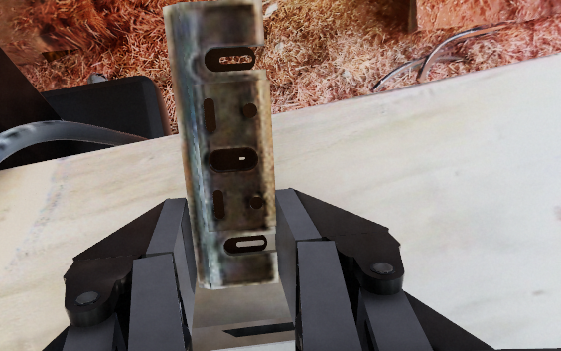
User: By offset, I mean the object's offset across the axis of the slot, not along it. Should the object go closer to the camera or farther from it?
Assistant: Closer

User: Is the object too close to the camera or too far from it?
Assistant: Too far

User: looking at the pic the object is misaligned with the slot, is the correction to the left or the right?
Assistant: to the right

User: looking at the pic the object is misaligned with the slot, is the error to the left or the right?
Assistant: to the left

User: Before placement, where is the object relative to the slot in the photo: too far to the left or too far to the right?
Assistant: It's too far to the left.
